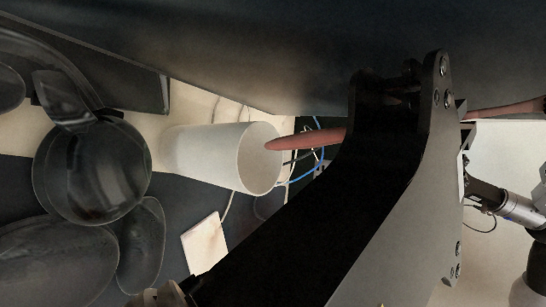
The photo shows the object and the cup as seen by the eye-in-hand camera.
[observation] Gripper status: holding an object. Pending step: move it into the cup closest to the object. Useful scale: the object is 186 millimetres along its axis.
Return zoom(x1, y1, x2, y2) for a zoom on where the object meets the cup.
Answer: zoom(150, 20, 330, 200)
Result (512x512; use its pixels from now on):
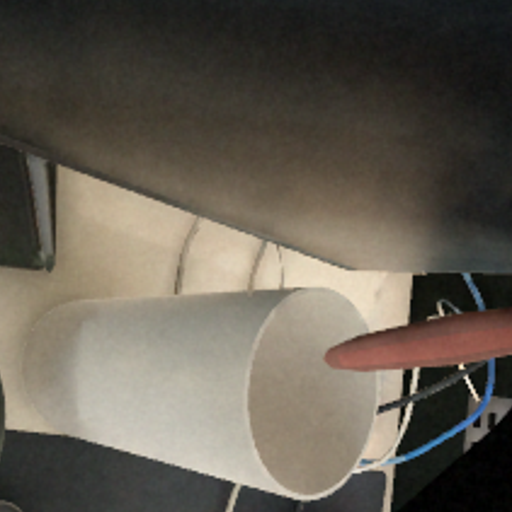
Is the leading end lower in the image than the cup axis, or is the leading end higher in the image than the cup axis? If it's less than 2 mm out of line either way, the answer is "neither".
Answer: Higher
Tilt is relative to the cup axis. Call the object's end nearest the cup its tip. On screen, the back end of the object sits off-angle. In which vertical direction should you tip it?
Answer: Down
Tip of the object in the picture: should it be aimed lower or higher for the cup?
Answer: higher
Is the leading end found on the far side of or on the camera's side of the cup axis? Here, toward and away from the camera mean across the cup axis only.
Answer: Camera's side
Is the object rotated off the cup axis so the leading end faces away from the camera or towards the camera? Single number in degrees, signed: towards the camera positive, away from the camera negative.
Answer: 0
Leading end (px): [325, 359]
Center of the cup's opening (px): [320, 394]
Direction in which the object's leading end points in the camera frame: [-0.81, 0.10, 0.58]
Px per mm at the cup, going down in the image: 2.9
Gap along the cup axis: 12.9 mm
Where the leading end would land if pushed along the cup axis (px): [294, 357]
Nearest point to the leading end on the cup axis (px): [350, 397]
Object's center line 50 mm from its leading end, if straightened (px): [470, 367]
